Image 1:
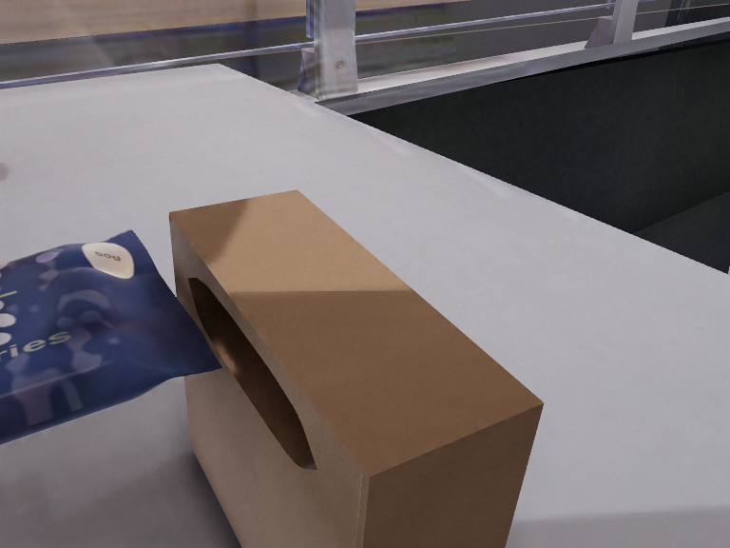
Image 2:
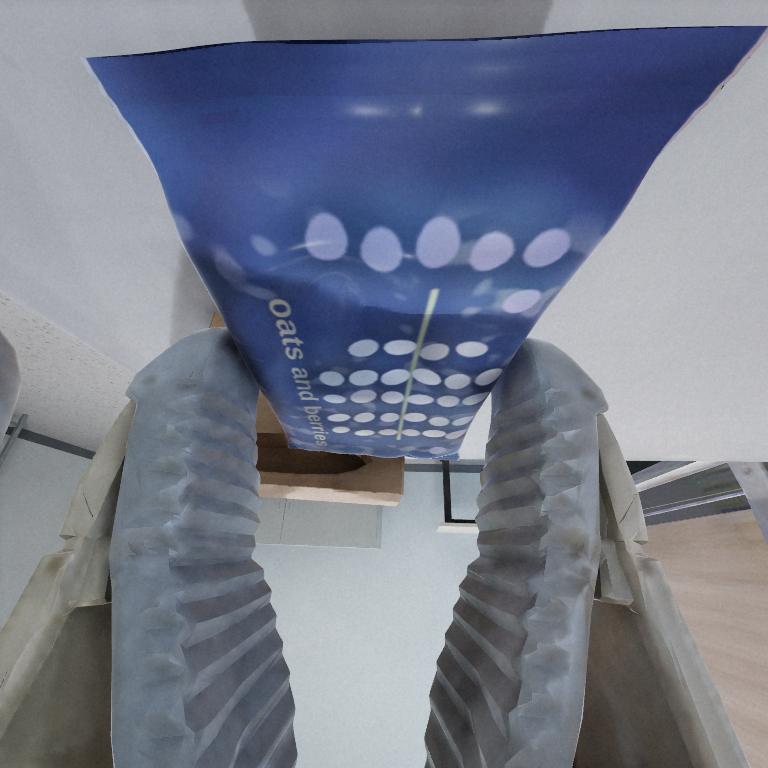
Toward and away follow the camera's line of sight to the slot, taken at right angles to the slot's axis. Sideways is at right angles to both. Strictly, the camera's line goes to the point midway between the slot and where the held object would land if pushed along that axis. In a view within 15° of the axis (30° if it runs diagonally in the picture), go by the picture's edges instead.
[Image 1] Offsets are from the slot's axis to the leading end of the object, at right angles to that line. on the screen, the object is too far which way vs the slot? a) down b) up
b
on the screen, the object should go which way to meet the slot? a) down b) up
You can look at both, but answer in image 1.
a
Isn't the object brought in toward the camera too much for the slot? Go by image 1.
No
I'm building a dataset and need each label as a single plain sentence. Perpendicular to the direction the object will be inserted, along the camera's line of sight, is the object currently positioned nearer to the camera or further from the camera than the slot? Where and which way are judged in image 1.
It is positioned further from the camera.
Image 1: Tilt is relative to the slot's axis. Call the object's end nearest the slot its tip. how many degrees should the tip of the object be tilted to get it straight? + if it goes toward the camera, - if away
-2.1°
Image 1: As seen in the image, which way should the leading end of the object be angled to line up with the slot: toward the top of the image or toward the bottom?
bottom
